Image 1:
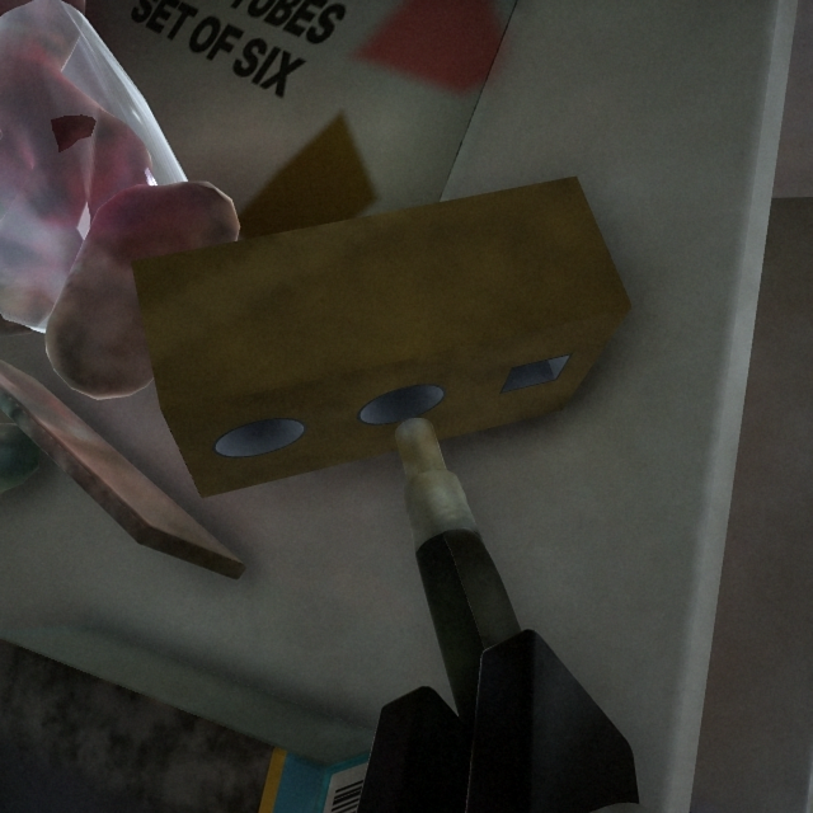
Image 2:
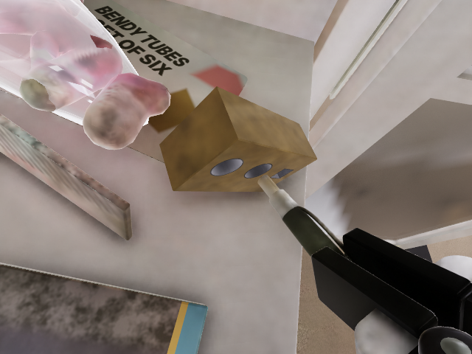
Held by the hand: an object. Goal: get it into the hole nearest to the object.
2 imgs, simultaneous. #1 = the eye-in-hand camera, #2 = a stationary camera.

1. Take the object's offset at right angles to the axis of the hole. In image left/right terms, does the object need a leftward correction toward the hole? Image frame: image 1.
Yes

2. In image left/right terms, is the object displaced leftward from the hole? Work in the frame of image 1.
No

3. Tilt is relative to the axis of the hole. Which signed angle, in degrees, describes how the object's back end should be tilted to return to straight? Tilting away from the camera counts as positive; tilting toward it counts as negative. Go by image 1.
+20°

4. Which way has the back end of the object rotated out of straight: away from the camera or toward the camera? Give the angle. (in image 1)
Toward the camera, 20°

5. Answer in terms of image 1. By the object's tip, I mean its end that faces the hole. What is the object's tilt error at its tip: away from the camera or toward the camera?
The tip is off by 20° away from the camera.
